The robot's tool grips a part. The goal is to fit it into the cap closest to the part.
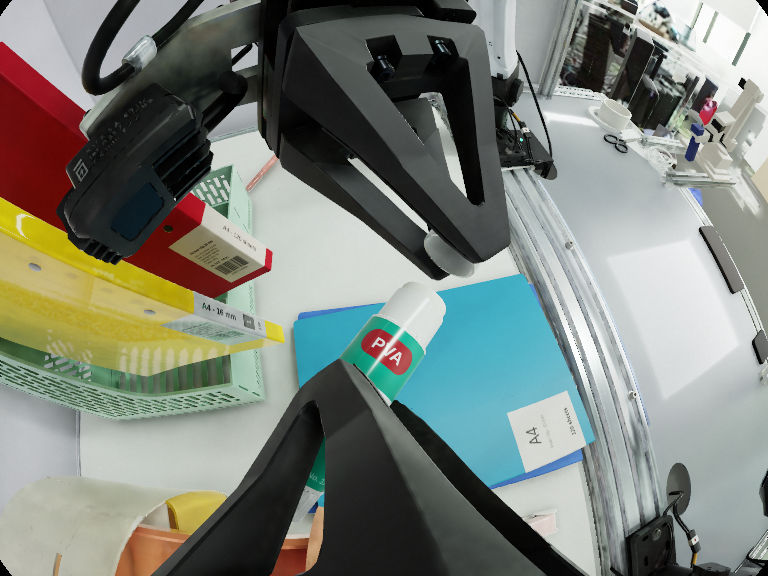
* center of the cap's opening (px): (448, 256)
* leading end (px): (425, 297)
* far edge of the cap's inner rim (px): (440, 267)
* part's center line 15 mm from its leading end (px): (398, 334)
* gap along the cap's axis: 0.015 m
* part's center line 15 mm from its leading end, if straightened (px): (396, 334)
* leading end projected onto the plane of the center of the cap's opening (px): (450, 265)
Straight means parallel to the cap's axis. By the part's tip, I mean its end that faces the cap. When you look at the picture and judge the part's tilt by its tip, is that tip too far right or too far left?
The tip is too far left.
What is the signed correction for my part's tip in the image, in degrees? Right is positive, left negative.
2.5°
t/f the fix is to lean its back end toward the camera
false
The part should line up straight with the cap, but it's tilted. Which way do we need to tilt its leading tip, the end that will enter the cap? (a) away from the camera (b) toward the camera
b
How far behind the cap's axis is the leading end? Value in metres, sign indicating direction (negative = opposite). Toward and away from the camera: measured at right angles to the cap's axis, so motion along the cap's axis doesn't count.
0.003
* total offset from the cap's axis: 0.004 m
